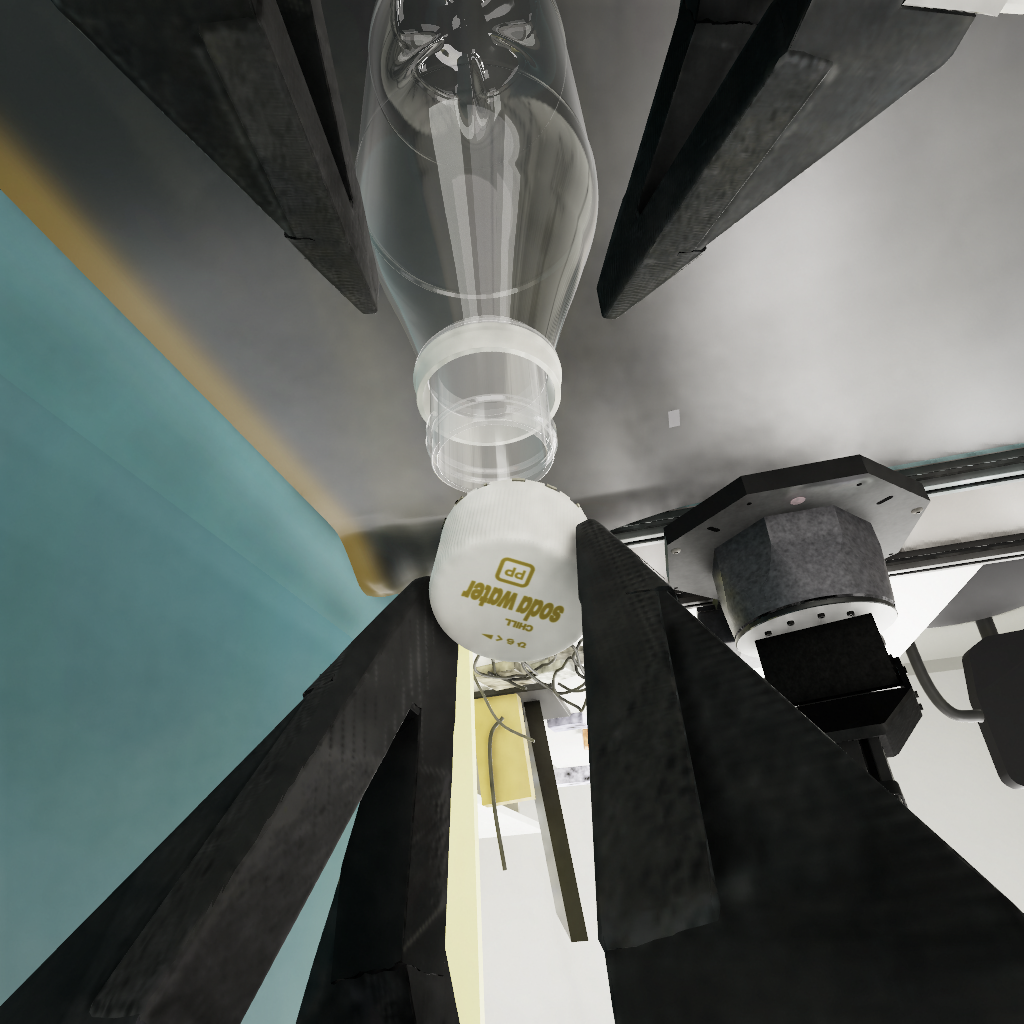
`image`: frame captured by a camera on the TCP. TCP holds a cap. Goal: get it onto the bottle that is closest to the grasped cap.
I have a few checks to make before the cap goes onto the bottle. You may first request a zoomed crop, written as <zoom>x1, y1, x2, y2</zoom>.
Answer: <zoom>310, 310, 700, 700</zoom>
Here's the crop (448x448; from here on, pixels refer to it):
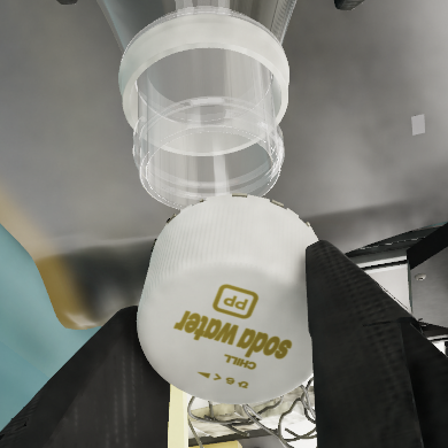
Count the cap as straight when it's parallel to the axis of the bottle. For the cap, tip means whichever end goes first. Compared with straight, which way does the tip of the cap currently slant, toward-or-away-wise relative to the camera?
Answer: Away from the camera
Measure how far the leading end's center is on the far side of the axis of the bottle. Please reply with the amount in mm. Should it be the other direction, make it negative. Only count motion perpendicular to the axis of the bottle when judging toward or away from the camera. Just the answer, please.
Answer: +10
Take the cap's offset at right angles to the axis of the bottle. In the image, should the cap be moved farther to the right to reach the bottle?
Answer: No
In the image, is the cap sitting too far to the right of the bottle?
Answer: Yes
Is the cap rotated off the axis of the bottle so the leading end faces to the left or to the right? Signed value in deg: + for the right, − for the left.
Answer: +7
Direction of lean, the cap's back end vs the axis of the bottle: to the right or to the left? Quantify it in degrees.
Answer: 7° left
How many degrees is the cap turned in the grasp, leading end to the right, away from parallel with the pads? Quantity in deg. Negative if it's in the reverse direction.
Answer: 0
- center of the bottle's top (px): (210, 173)
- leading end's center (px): (238, 268)
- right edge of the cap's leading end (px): (328, 268)
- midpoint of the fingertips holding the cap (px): (223, 281)
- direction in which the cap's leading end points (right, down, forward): [0.07, -0.54, 0.84]
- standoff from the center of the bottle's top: 14 mm
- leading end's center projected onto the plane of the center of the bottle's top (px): (233, 204)
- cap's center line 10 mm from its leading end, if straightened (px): (242, 321)
